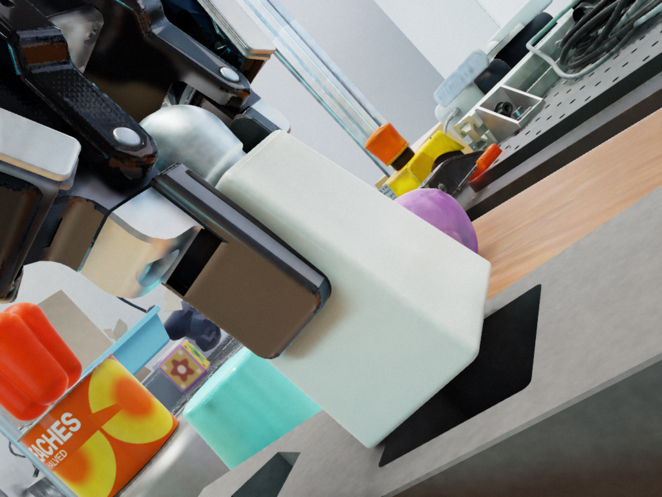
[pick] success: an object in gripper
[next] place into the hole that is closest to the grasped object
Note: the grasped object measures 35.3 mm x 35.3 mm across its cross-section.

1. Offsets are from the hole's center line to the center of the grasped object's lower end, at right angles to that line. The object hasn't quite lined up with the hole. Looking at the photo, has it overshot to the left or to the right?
It has overshot to the left.
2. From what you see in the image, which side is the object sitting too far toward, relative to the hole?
The left
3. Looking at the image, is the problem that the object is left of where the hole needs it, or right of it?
It's left of it.
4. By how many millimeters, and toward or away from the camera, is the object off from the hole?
7.5 mm away from the camera.
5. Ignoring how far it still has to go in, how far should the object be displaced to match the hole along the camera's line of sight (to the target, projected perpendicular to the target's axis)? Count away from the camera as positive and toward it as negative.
-7.5 mm
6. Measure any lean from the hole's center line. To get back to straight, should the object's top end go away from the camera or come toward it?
Toward
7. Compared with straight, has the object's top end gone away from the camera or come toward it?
Away
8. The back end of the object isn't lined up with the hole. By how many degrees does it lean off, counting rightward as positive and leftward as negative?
-10°
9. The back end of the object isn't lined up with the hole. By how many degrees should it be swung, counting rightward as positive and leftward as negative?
+10°
